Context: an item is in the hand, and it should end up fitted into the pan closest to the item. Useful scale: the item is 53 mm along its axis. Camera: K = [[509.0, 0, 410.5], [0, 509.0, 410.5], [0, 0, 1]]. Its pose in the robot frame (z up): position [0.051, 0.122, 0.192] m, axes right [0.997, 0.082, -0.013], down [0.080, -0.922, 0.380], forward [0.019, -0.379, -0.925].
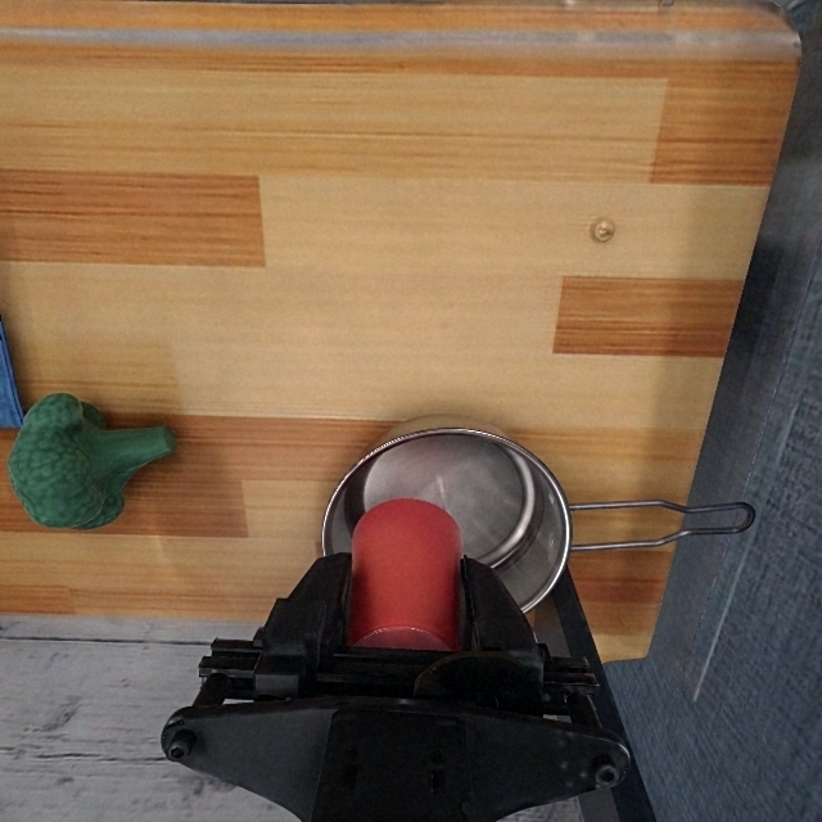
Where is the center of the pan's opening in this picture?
[446, 540]

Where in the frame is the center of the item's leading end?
[407, 543]

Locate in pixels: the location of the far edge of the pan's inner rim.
[447, 629]

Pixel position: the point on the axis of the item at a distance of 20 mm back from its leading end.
[405, 582]

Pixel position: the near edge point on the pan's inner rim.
[445, 435]

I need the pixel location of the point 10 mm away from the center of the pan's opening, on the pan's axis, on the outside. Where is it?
[447, 557]

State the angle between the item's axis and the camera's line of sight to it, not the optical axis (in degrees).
41°

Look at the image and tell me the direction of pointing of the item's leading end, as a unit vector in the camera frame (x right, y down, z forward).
[0.03, -0.45, 0.90]

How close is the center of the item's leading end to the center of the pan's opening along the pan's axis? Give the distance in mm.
2 mm

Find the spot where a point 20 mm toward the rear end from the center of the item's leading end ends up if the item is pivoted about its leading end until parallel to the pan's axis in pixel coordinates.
[406, 578]

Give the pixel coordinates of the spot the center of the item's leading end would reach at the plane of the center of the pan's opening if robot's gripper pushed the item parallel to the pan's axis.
[407, 540]

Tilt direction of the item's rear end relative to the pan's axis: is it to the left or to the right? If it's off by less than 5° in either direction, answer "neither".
neither

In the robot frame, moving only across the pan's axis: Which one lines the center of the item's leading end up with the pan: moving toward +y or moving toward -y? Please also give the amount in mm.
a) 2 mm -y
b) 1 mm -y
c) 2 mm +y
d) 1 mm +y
d

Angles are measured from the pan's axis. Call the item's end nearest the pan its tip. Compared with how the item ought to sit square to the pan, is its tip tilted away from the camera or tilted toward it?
Toward it

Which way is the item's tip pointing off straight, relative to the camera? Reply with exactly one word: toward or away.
toward

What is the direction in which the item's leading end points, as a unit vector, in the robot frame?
[0.01, 0.07, -1.00]

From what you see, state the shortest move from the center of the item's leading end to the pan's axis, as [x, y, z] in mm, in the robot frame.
[14.9, 1.1, 0.0]

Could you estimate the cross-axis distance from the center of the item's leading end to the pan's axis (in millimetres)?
15 mm
